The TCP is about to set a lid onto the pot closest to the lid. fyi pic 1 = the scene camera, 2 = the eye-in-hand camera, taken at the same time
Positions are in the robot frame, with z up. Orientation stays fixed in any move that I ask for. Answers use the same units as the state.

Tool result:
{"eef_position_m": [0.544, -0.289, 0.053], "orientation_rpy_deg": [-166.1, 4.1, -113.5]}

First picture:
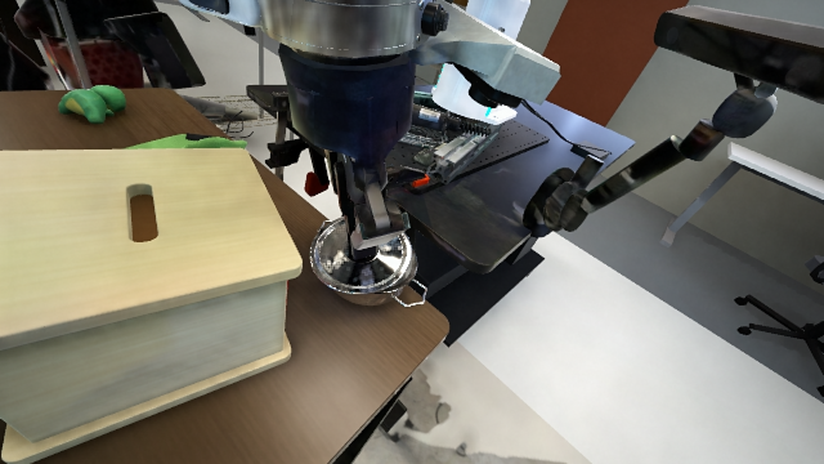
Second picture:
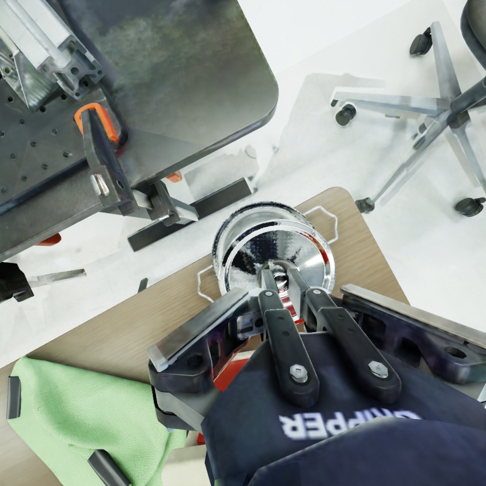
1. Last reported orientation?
[-166.1, 4.1, -113.5]
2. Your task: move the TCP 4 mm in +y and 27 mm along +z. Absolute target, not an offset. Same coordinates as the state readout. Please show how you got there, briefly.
Now at [0.544, -0.289, 0.053]
Move by [0.000, 0.004, 0.027]
x: 0.544 + 0.000 = 0.544
y: -0.289 + 0.004 = -0.285
z: 0.053 + 0.027 = 0.080
=> [0.544, -0.285, 0.080]
